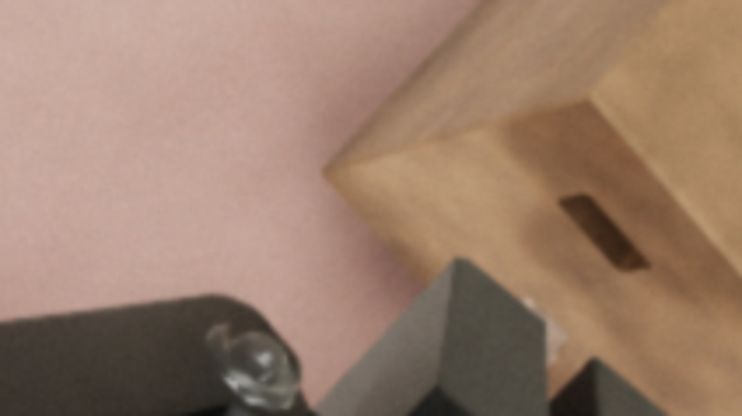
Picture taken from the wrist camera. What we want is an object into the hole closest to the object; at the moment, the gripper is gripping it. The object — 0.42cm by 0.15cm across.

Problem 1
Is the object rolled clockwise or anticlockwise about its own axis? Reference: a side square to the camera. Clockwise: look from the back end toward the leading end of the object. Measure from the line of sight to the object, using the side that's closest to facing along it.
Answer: Clockwise

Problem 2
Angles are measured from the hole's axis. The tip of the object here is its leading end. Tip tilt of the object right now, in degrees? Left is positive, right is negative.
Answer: +6°

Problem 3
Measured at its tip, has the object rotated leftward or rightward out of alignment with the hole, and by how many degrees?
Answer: Leftward, 6°

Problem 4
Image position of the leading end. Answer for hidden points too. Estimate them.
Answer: (544, 316)

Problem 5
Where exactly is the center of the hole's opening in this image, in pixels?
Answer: (603, 233)

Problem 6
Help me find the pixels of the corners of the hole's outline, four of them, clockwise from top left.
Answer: (554, 199), (588, 192), (654, 268), (618, 272)

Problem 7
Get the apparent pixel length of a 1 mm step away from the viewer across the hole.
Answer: 6.2

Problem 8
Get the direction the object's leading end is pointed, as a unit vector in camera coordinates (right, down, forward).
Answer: [0.50, -0.70, 0.50]

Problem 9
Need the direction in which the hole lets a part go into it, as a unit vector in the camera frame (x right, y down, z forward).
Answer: [0.58, -0.65, 0.49]

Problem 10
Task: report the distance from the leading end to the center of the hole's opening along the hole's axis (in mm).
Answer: 7.5 mm

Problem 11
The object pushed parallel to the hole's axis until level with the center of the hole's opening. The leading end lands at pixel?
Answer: (608, 237)

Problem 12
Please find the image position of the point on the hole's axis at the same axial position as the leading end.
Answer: (539, 312)
